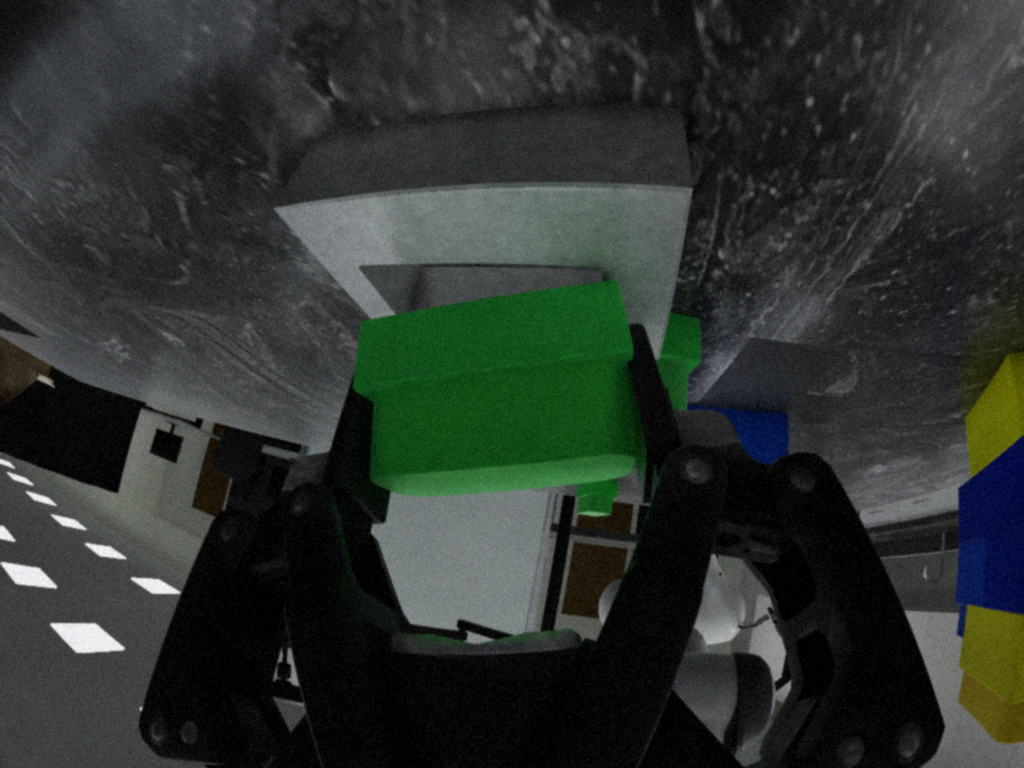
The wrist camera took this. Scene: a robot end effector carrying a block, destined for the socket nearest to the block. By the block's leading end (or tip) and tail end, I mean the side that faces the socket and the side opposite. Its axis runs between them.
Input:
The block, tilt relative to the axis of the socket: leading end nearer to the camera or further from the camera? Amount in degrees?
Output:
6° further

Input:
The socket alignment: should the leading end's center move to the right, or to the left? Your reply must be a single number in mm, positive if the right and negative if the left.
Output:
-5.1

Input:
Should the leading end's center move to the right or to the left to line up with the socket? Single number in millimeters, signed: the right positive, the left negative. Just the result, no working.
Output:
-5.1

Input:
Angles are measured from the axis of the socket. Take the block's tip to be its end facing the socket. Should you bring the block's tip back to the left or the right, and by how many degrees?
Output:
The right, 12°

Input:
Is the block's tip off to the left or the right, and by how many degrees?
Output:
The left, 12°

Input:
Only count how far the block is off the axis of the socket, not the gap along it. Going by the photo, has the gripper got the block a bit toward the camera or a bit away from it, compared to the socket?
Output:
A bit toward the camera, 2.5 mm.

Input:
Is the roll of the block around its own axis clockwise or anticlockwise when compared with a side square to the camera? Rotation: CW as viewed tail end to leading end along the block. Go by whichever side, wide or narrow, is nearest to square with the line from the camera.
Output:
Anticlockwise
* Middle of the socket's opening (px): x=483, y=299
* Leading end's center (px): x=496, y=332
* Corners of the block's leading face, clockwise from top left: x=358, y=321, x=618, y=278, x=616, y=344, x=406, y=373
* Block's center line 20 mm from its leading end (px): x=499, y=403
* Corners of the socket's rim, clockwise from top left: x=356, y=265, x=601, y=267, x=604, y=335, x=403, y=323
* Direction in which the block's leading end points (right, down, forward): [-0.06, -0.91, 0.41]
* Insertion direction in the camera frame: [0.17, -0.92, 0.34]
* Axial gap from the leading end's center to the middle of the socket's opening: 10.2 mm
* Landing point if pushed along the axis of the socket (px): x=503, y=298
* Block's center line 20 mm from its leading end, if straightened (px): x=480, y=404
